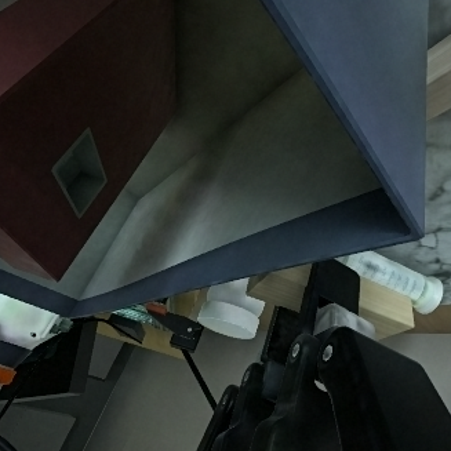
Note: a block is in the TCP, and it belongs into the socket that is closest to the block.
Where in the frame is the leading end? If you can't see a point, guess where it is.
(260, 268)

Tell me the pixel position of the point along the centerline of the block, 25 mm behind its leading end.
(311, 287)

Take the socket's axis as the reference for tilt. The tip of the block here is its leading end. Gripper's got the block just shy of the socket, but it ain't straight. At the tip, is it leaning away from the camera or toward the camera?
Toward

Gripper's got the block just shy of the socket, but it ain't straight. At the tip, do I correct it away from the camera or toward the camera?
Away

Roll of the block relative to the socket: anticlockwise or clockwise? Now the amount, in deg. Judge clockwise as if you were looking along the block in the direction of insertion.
8 degrees clockwise

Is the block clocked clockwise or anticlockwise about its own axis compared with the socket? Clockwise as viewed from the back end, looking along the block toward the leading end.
clockwise

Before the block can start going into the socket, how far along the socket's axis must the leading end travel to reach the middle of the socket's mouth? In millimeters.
75.1 mm

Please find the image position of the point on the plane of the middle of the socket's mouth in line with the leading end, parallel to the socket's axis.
(71, 198)

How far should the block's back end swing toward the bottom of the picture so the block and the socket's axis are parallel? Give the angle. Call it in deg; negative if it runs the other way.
-1

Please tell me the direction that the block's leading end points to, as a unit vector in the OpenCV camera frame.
[-0.86, -0.37, -0.36]

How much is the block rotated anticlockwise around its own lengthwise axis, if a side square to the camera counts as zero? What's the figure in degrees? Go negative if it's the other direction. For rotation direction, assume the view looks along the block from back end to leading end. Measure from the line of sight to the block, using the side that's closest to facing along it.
-32

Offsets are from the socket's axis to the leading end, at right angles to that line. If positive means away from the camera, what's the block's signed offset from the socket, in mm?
-1.9 mm

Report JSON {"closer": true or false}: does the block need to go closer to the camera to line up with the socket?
{"closer": false}

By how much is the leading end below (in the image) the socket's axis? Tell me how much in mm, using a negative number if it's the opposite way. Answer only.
9.6

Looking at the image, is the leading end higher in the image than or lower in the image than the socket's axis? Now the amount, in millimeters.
9.6 mm lower
